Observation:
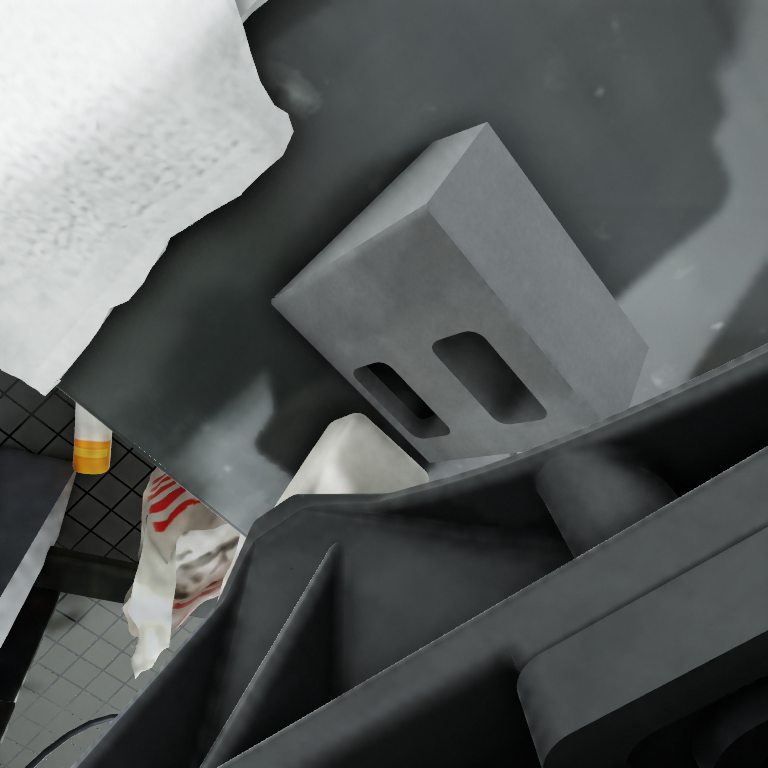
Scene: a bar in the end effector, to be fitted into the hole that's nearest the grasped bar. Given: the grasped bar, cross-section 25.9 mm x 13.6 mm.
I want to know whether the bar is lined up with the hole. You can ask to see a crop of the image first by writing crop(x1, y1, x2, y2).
crop(260, 330, 490, 560)
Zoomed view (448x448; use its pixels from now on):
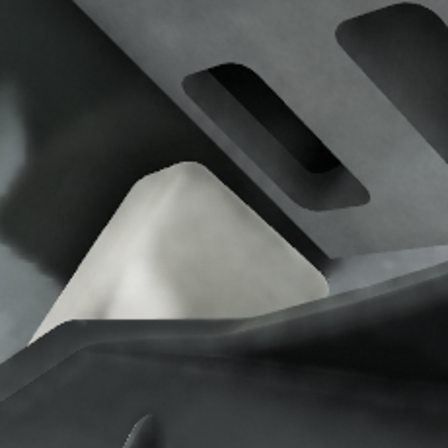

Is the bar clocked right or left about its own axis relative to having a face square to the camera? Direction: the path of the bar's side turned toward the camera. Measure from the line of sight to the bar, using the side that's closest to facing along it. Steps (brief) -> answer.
Across its leading end, its midline runs from (169, 160) to (310, 285)
Square to the camera, that would run from (156, 173) to (328, 275)
So it's rolled about 23° right
Final answer: right

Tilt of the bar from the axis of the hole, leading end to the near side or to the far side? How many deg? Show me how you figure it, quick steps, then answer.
If it were straight, the bar would be seen about 63° from end-on
It's seen about 63° from end-on
Its rear end leans 63 - 63 = 0°
Final answer: 0°

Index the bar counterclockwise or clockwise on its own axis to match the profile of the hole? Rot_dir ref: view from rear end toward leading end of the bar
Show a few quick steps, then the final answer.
Across its leading end, its midline runs from (169, 160) to (310, 285)
Matched to the hole, that would run from (174, 158) to (305, 285)
So it's rolled about 5° counterclockwise
Final answer: clockwise

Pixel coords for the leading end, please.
(241, 224)

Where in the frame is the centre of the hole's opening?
(275, 141)

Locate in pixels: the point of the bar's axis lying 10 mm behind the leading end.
(203, 289)

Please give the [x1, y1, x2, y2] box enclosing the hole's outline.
[172, 56, 379, 214]

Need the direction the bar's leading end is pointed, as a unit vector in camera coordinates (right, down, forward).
[0.46, -0.72, 0.52]

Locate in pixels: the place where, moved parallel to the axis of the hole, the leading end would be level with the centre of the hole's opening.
(283, 154)
